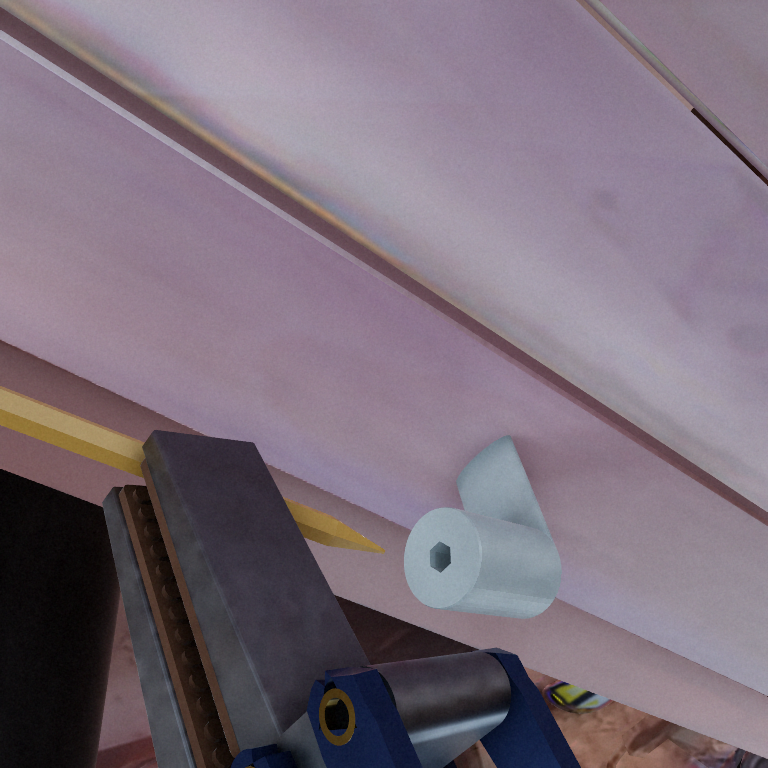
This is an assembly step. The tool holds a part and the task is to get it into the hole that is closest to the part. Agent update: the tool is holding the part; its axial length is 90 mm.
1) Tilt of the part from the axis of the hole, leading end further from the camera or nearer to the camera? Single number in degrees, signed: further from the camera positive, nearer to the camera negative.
-13
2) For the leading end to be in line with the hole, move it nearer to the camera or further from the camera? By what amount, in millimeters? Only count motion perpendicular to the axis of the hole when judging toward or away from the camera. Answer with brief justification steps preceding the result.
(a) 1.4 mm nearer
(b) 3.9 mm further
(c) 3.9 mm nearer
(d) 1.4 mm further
Leading end at x=383, y=551, hole at x=440, y=556
Gap along the axis ≈ 22.7 mm
Pushed straight in, it lands at x=452, y=563
Its miss has a component of 12.9 px nearer to the camera
Scale that way ≈ 3.28 px/mm
Offset = 12.9 / 3.28 = 3.9 mm
So: b
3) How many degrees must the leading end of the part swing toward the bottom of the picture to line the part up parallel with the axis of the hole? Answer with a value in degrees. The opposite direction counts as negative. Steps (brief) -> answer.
Leading end at x=383, y=551
50 mm back along its center line: x=167, y=469
If it were straight, that would be at x=179, y=515
The difference has a component of 44.8 px toward the top of the picture
At about 5.74 px/mm, that's 44.8 / 5.74 = 7.8 mm
Its rear end leans asin(7.8 / 50) = 9° that way, so its leading end points toward the bottom of the picture
So: -9
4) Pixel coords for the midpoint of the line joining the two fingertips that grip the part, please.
x=184, y=485
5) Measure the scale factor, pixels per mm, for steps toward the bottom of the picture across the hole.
4.3
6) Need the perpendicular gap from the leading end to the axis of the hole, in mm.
4.1
